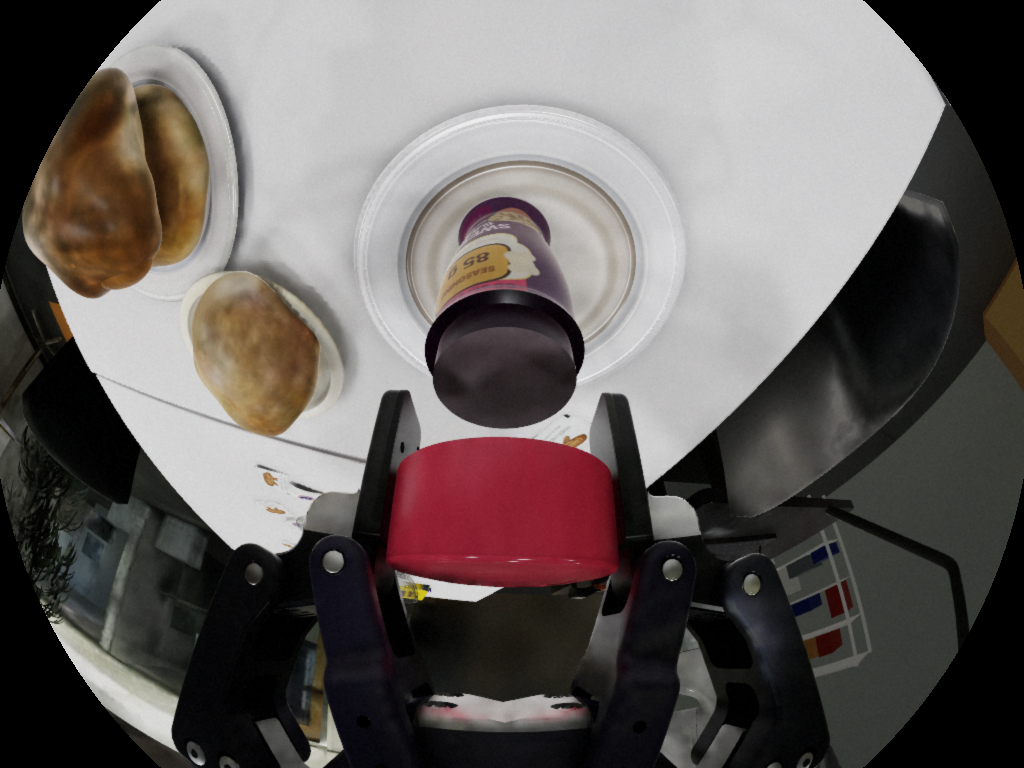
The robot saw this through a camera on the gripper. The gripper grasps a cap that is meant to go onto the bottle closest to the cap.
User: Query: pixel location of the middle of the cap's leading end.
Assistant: [504, 486]

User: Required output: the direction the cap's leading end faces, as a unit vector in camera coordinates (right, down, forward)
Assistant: [0.01, -0.80, 0.60]

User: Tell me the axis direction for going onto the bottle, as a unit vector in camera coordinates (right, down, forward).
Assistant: [-0.02, -0.72, 0.69]

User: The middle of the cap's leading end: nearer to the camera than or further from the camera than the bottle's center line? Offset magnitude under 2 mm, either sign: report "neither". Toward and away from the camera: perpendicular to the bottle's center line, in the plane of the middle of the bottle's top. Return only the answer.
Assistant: neither

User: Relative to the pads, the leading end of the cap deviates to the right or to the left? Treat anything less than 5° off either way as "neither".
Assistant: neither

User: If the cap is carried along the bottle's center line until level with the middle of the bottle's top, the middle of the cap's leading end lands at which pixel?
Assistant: [503, 385]

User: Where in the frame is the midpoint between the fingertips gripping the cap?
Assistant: [505, 405]

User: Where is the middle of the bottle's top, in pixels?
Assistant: [504, 385]

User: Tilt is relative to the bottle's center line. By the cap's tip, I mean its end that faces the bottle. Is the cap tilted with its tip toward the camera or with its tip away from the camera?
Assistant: It's tilted 7° with its tip toward the camera.

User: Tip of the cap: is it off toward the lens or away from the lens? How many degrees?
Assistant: Toward the lens, 7°

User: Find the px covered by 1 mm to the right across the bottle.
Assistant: 3.4

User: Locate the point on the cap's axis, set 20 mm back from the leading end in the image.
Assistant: [502, 570]

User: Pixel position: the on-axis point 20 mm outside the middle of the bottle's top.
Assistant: [505, 442]

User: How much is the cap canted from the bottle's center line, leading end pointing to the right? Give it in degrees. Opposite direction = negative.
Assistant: 2

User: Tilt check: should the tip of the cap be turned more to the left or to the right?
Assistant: left

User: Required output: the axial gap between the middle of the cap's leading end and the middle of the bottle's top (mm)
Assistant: 33 mm
